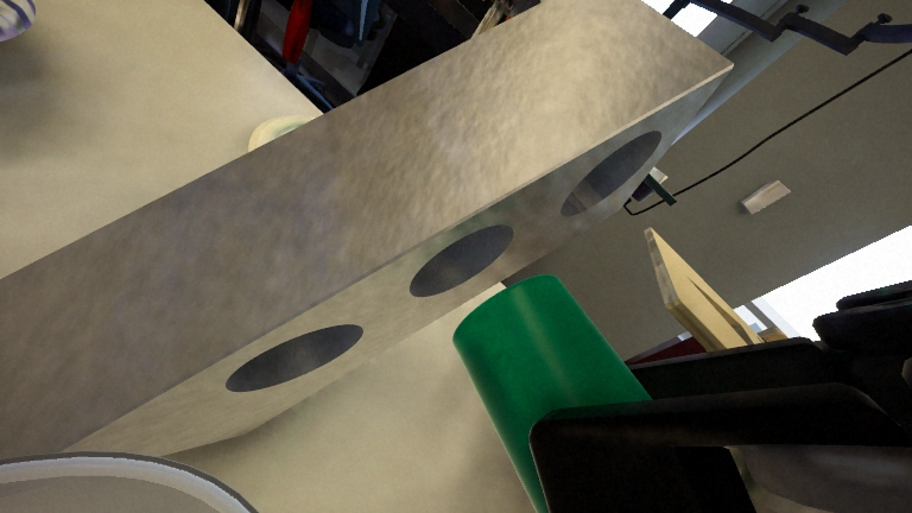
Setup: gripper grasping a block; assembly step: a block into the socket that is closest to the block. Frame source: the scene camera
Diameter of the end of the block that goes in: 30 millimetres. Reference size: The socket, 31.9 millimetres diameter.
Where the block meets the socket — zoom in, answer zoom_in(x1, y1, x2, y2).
zoom_in(290, 120, 640, 470)
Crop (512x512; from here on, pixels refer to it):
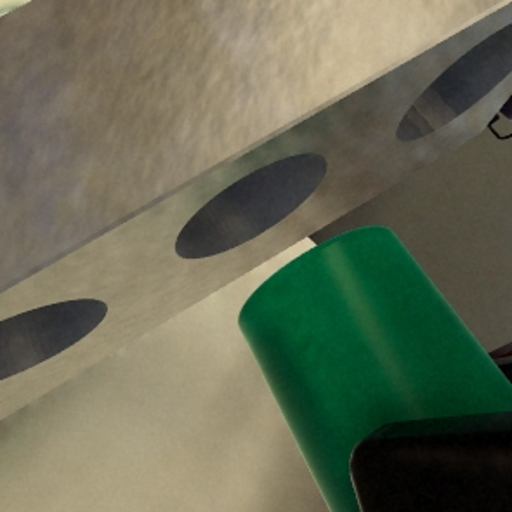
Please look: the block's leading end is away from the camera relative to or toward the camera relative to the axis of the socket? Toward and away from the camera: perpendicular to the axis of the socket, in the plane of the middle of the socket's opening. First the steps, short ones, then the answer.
Leading end at (314, 278), socket at (253, 210)
Gap along the axis ≈ 16.4 mm
Pushed straight in, it lands at (264, 200)
Its miss has a component of 2.9 px toward the camera
Scale that way ≈ 1.79 px/mm
Offset = 2.9 / 1.79 = 1.6 mm
Answer: toward
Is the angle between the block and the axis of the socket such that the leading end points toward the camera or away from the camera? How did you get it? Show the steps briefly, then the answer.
Leading end at (314, 278)
20 mm back along its center line: (387, 392)
If it were straight, that would be at (387, 391)
The difference has a component of 2.9 px toward the camera
At about 1.02 px/mm, that's 2.9 / 1.02 = 2.8 mm
Its back end leans asin(2.8 / 20) = 8° that way, so its leading end points away from the camera
Answer: away
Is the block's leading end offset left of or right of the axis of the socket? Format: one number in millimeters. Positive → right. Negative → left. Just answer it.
2.6
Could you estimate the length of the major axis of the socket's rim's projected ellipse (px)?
176 px
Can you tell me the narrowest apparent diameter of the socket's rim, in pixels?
57 px
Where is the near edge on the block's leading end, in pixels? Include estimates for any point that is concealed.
(299, 251)
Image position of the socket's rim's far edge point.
(267, 230)
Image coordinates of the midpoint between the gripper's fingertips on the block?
(440, 470)
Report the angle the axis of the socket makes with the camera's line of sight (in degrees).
71 degrees
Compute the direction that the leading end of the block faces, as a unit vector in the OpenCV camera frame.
[-0.45, -0.75, 0.49]
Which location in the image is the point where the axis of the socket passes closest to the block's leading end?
(302, 287)
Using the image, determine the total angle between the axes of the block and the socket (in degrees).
8 degrees
